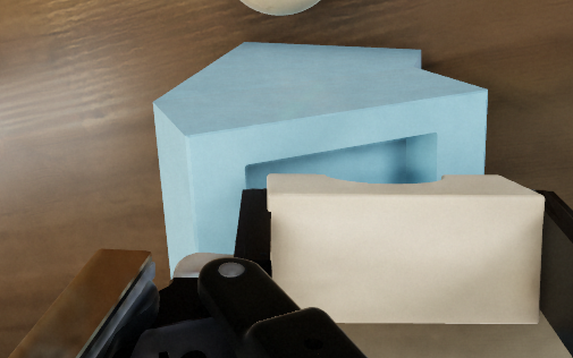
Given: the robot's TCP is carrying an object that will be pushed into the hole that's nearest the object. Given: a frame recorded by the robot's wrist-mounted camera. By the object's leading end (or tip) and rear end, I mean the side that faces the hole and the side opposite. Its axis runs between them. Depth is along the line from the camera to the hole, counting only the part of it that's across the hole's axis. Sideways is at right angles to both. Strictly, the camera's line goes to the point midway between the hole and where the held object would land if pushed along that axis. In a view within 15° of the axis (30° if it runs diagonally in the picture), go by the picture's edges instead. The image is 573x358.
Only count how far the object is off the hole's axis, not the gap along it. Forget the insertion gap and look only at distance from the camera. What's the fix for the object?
Move it away from the camera.

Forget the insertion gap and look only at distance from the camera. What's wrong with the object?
Too close to the camera.

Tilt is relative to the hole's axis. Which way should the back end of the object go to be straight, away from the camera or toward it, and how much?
Away from the camera, 22 degrees.

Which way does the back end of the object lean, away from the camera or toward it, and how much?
Toward the camera, 22 degrees.

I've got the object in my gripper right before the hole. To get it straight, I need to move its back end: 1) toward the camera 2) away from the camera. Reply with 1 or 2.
2

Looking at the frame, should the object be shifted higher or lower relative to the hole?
Higher

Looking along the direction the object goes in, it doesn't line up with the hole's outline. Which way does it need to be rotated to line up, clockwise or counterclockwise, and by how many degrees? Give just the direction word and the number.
counterclockwise 5

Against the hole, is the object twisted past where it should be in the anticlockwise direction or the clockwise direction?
clockwise

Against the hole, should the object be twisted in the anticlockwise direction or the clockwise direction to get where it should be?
anticlockwise
